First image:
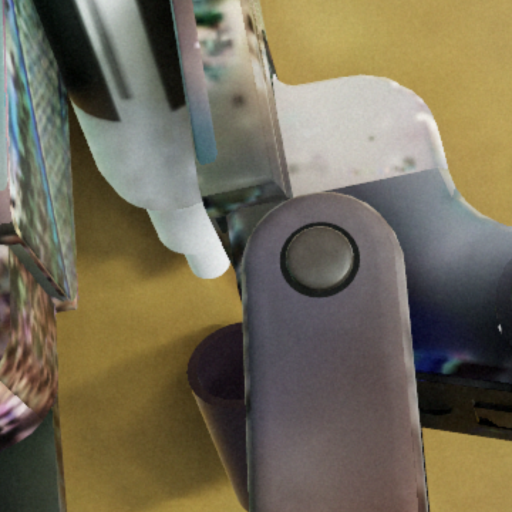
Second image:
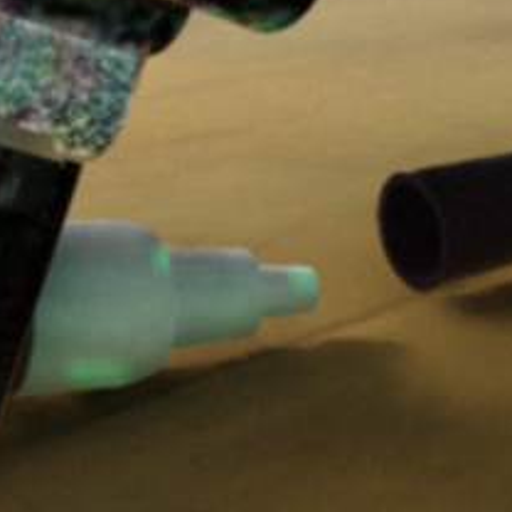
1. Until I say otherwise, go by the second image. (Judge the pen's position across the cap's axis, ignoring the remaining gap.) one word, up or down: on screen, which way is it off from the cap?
down
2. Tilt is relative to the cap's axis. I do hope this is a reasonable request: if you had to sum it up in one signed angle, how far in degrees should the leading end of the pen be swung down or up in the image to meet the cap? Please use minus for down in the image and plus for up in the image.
+9°
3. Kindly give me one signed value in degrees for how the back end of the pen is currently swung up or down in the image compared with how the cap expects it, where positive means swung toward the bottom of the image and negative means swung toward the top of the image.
-9°
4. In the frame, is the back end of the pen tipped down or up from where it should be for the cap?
up
